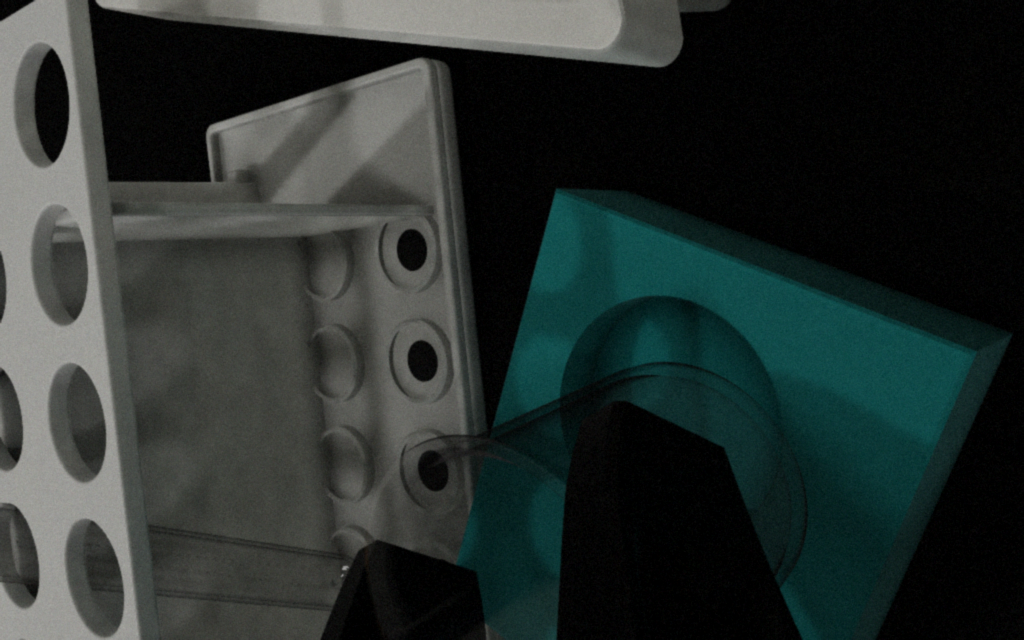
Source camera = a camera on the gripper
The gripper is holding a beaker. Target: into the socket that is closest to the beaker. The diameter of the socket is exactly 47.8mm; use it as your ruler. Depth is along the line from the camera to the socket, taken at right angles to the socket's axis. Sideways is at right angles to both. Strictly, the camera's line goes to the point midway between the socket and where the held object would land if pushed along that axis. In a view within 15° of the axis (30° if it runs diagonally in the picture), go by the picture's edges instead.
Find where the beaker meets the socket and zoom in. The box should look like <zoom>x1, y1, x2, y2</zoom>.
<zoom>400, 50, 990, 640</zoom>
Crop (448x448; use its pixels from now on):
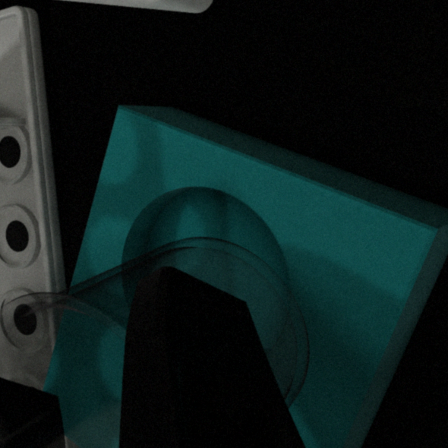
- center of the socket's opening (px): x=198, y=281
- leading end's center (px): x=218, y=328
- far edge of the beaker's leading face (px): x=150, y=353
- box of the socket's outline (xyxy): [121, 186, 289, 375]
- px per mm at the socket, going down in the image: 4.0
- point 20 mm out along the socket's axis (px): x=154, y=297
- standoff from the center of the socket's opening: 5.5 mm
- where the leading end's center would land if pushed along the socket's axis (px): x=228, y=323
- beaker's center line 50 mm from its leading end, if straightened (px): x=87, y=391
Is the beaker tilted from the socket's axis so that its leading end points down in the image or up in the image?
up
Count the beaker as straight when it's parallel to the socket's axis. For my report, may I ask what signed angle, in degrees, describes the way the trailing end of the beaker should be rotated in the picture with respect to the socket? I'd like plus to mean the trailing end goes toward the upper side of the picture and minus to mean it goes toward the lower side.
+5.5°
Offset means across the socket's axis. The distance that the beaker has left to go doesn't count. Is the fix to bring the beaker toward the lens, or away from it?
Away from the lens, 3.1 mm.
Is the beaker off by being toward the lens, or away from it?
Toward the lens, 3.1 mm.
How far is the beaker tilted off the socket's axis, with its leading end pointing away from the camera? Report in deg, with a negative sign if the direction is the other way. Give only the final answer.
-3.2
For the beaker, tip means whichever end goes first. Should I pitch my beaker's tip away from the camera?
Yes.
